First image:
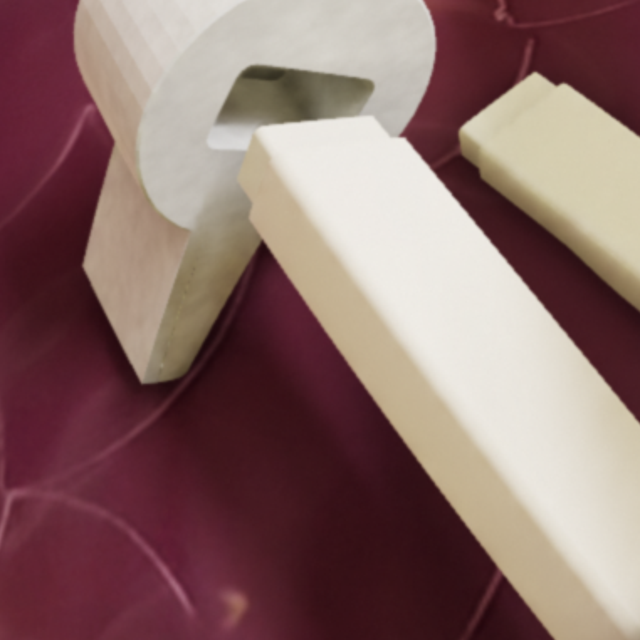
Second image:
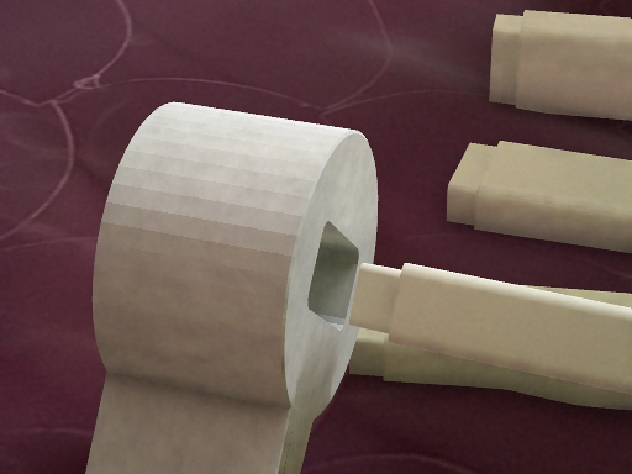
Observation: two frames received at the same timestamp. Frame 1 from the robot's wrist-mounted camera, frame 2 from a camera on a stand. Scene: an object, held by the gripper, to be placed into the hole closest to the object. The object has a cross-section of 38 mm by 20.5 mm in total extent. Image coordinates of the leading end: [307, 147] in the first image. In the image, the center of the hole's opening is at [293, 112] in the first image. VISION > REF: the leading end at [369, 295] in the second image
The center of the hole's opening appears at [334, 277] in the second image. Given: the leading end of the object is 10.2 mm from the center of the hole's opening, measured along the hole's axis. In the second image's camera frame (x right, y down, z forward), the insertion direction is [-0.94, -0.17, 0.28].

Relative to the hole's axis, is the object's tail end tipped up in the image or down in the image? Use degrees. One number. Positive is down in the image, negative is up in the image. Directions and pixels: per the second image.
1
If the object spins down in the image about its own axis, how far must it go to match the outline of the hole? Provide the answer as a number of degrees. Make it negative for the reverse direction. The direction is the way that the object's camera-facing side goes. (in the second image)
-9
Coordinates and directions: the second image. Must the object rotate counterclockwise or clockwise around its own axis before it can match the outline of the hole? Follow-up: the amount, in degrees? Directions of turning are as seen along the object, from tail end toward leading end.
clockwise, 9°
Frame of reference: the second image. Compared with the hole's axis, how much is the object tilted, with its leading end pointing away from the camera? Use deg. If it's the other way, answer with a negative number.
-2
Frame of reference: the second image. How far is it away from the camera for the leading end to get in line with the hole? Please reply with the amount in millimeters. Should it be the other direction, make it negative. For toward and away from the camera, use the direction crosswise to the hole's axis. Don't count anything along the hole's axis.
0
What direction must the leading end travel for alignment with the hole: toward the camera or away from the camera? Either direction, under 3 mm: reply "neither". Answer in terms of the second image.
neither
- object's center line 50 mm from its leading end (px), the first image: [422, 300]
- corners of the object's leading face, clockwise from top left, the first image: [255, 126], [377, 115], [352, 166], [235, 184]
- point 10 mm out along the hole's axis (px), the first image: [312, 137]
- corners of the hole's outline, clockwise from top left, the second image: [325, 217], [360, 251], [342, 332], [305, 306]
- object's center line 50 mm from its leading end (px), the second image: [556, 334]
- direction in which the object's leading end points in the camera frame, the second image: [-0.95, -0.19, 0.26]
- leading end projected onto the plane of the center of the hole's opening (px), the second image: [332, 288]
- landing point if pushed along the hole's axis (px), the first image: [288, 122]
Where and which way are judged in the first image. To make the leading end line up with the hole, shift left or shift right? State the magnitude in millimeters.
right, 2 mm
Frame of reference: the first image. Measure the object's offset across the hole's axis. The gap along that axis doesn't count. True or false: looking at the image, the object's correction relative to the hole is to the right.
True
